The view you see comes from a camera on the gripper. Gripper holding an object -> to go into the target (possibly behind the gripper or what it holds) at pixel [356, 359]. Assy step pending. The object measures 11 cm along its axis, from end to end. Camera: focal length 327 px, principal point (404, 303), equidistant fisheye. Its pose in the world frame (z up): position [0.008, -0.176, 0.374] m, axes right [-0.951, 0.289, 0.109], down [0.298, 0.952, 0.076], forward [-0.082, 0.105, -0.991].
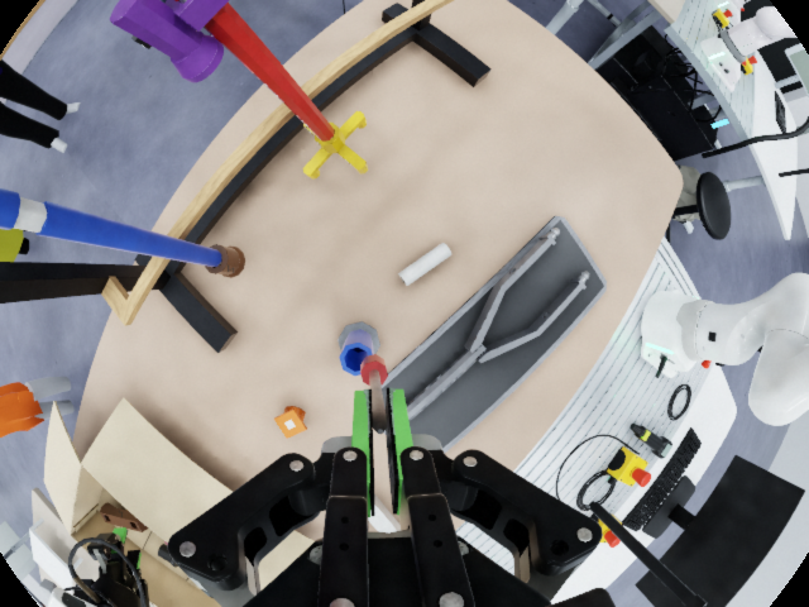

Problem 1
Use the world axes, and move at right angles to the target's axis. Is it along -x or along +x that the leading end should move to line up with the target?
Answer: +x
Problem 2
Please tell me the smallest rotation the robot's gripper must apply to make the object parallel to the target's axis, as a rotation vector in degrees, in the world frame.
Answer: [0, 1, 0]
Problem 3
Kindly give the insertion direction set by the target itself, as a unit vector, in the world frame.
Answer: [0.00, 0.00, -1.00]
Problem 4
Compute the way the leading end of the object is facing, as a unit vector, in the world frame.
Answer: [0.01, 0.00, -1.00]
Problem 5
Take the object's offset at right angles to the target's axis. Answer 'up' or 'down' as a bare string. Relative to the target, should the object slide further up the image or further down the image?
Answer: down
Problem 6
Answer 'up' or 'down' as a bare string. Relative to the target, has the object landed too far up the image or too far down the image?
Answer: up
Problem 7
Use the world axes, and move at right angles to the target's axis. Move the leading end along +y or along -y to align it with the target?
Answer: +y
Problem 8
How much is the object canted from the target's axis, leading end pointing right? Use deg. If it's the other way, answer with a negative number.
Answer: 0
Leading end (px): (373, 366)
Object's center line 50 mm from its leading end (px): (375, 387)
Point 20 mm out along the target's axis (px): (355, 365)
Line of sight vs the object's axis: 15 deg
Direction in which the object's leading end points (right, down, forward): [-0.12, -0.07, 0.99]
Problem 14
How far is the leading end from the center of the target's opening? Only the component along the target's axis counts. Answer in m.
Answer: Hard to tell from nearly end-on: probably 0.0390 to 0.0700 m. A side view would help.
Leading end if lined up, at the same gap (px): (354, 375)
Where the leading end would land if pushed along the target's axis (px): (372, 351)
